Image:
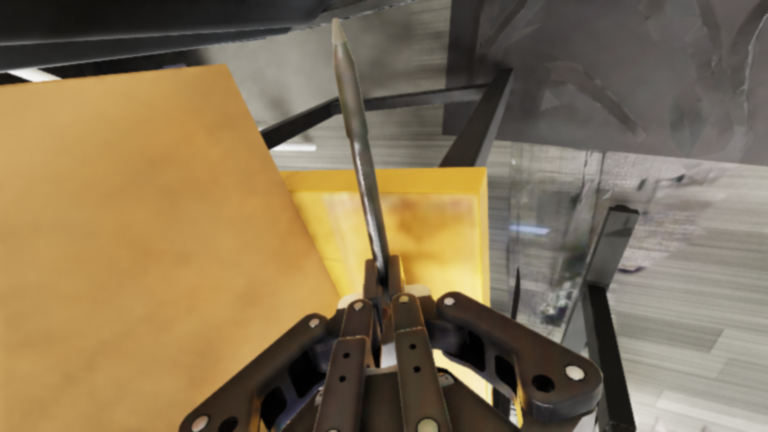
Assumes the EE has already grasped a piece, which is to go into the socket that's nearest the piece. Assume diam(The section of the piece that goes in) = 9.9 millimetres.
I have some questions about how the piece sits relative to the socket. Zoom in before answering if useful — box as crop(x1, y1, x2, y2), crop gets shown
crop(320, 250, 420, 350)
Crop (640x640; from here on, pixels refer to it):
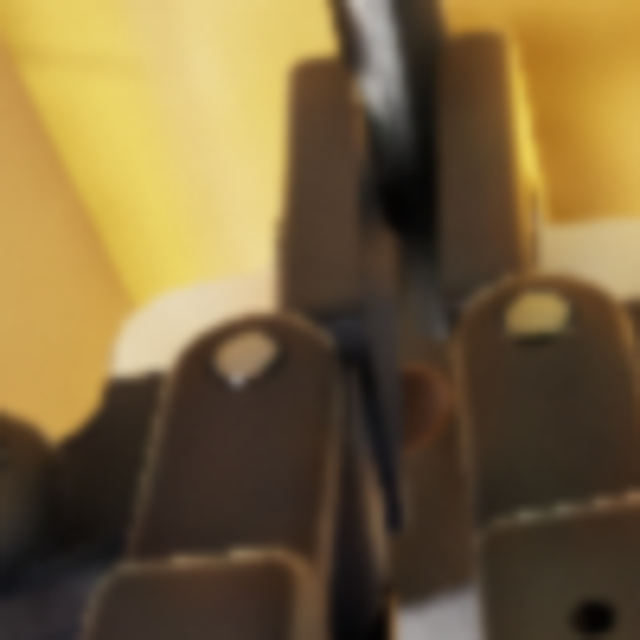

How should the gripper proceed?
Tilt the piece's rear end 9° left and 4° to the near side, pivoting on its leading end. Move the piece 8.3 mm left and 4.9 mm to the far side. Then slide it straight in.
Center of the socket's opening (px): (390, 413)
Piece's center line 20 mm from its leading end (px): (410, 126)
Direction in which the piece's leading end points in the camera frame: [0.17, 0.93, 0.33]
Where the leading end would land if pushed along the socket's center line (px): (484, 410)
